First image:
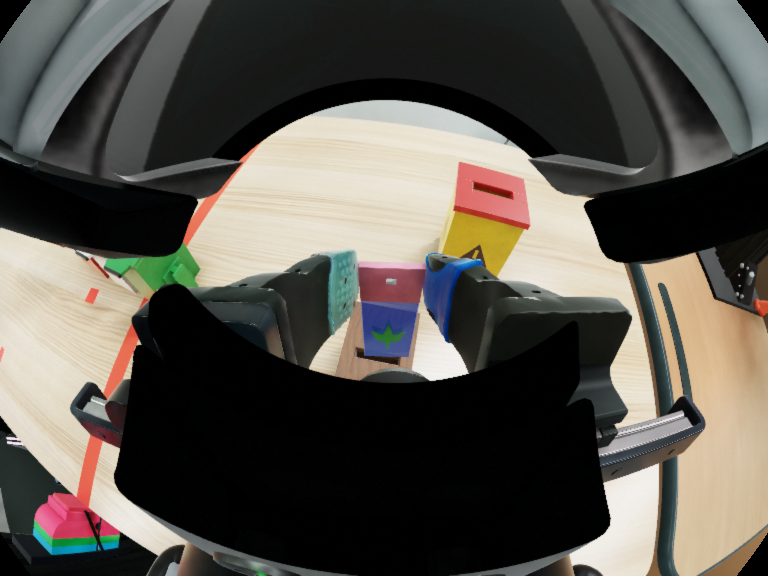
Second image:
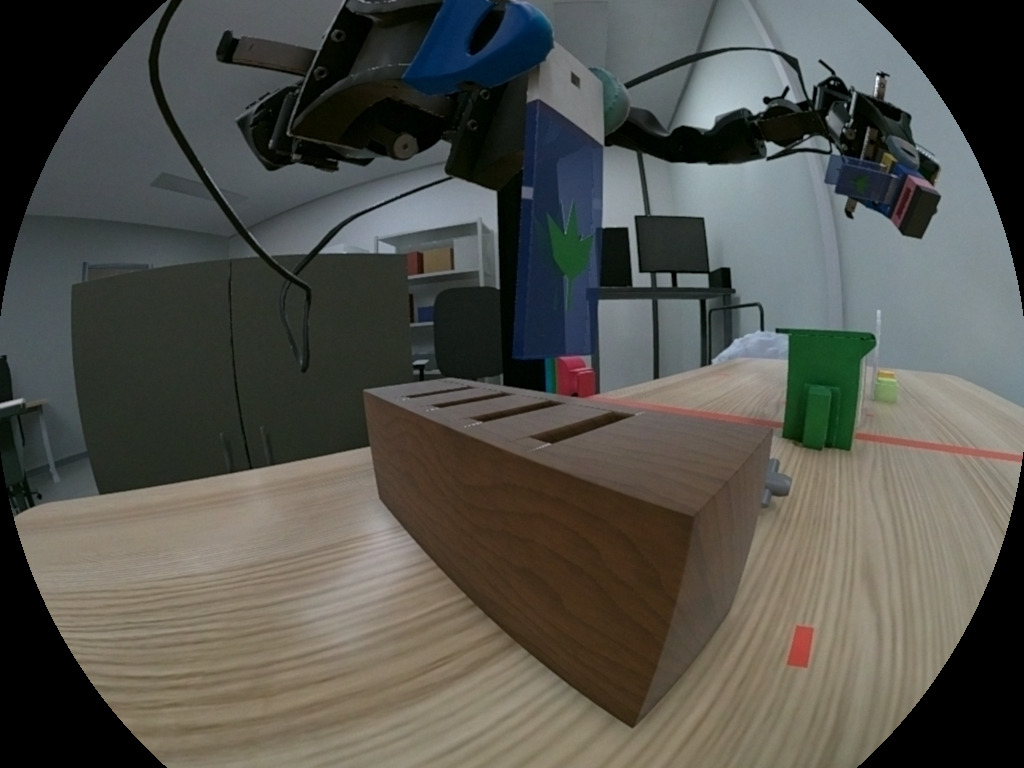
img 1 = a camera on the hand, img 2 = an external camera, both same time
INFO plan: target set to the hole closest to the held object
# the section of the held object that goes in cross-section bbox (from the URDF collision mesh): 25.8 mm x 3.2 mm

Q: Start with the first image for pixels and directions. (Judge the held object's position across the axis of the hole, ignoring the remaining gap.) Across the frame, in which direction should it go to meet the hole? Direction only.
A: left
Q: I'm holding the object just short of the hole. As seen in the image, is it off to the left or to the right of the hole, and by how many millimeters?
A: To the right, 5.6 mm
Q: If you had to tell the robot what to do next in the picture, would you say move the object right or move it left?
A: I'd say move it left.
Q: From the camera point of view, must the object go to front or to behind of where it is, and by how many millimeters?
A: To behind, 3.4 mm
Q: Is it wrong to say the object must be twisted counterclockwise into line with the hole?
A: Yes
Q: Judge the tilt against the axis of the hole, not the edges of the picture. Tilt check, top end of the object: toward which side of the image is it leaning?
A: Left
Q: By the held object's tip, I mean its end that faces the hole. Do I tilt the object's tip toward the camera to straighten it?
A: No.
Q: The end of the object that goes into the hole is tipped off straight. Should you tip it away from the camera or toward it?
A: away
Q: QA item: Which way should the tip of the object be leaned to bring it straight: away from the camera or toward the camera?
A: The tip should be leaned 6° away from the camera.
